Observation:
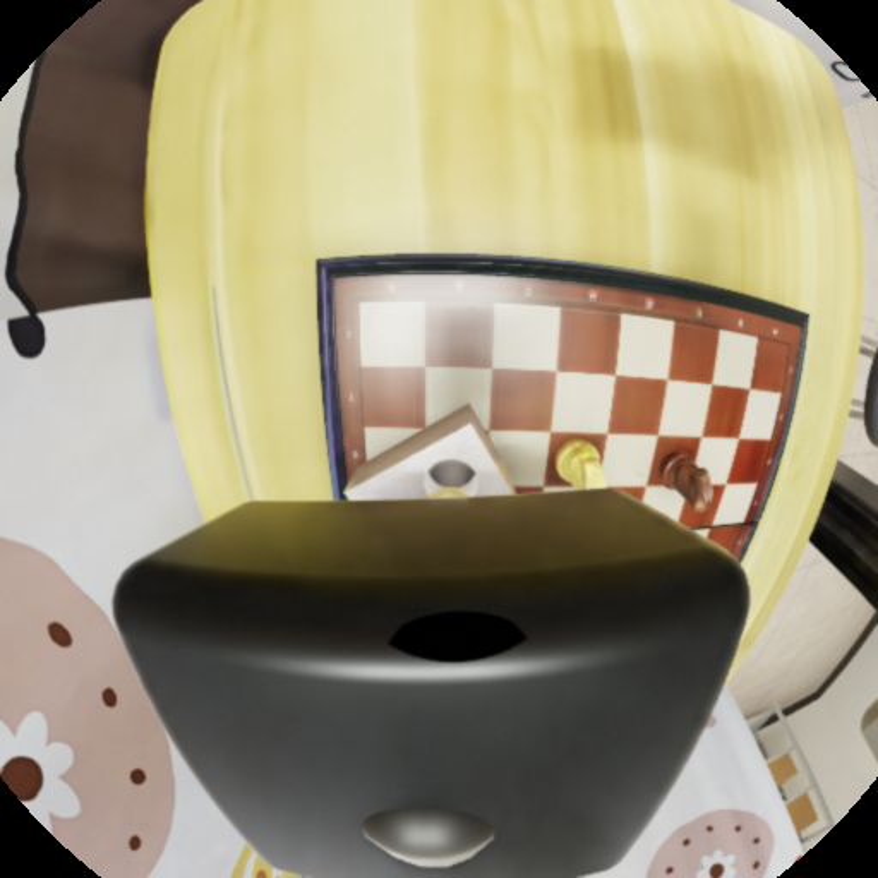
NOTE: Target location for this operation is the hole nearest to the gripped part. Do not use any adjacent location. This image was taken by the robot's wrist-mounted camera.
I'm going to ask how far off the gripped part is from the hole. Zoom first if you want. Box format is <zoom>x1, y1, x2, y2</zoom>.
<zoom>370, 420, 550, 600</zoom>
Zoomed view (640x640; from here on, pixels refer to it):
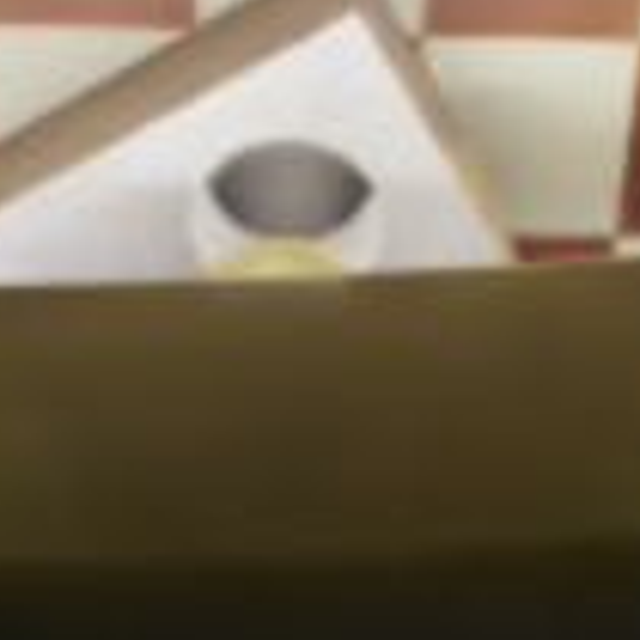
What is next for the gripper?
Swing the gripped part's back end 12° to the near side, pivoting on its leading end. Move the gripped part 6.0 mm to the near side. Then push it straight in.
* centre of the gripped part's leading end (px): (283, 307)
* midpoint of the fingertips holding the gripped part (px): (276, 435)
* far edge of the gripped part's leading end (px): (280, 371)
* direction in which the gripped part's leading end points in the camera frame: [0.04, -0.54, 0.84]
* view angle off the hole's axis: 28°
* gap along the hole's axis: 11.5 mm
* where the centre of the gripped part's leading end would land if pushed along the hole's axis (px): (285, 264)
